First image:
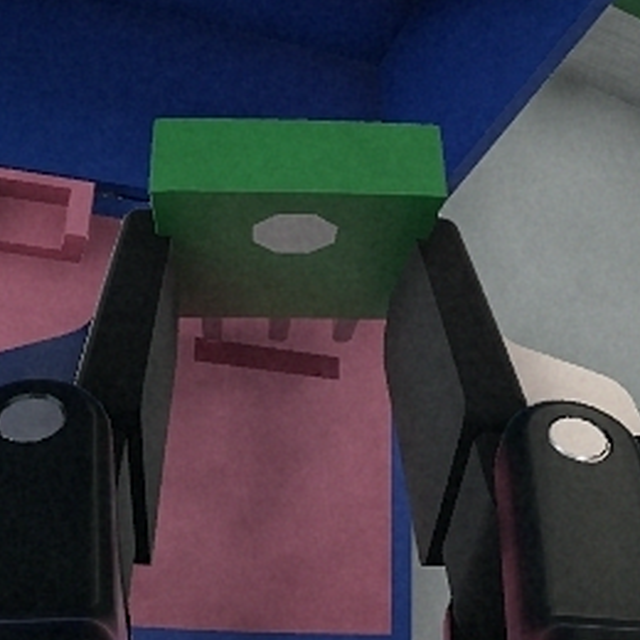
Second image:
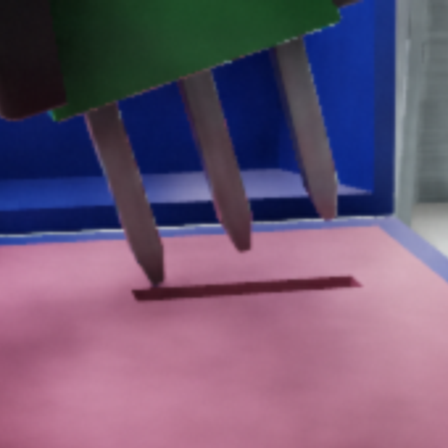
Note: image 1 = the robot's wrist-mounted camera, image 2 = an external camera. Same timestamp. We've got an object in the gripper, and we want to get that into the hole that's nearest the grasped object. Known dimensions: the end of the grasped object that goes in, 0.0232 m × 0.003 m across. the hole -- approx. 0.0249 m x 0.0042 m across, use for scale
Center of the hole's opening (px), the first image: (269,359)
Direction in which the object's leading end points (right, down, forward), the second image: [0.26, 0.82, 0.51]

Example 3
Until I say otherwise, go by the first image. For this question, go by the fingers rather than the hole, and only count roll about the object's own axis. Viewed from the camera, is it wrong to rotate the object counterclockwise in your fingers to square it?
Yes

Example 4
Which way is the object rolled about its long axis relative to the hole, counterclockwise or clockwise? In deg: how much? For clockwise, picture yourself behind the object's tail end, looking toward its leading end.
2 deg counterclockwise

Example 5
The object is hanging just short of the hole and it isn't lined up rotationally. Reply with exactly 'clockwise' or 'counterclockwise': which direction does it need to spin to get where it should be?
clockwise
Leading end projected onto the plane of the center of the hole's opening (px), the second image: (244,281)

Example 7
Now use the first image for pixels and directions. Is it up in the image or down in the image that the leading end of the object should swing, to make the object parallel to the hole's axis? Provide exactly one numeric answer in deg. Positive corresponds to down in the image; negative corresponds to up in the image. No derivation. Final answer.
-1
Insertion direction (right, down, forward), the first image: [-0.36, 0.28, 0.89]
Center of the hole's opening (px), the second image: (248,288)
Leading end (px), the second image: (244,250)
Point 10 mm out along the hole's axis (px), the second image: (249,195)

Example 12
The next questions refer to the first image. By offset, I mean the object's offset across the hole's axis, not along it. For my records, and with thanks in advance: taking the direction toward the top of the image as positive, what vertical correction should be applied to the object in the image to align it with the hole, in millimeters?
-2 mm

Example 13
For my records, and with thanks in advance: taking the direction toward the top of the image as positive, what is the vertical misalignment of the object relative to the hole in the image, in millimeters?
+2 mm
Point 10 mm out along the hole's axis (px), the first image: (290,339)
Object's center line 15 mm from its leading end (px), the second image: (204,114)
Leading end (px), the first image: (277,339)
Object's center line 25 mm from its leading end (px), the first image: (284,273)

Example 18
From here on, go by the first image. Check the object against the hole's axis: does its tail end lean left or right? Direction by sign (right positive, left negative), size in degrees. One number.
-17

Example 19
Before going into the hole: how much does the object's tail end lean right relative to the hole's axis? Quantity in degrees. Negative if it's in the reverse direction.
-17
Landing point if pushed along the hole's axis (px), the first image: (270,346)

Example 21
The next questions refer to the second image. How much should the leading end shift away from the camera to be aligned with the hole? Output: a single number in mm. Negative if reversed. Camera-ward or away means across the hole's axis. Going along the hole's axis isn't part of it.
-2

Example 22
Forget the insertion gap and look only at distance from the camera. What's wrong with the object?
Too far from the camera.

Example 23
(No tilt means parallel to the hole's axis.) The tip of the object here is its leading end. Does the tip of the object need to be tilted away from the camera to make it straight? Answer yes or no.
no

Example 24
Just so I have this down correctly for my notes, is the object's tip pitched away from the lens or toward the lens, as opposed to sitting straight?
Away
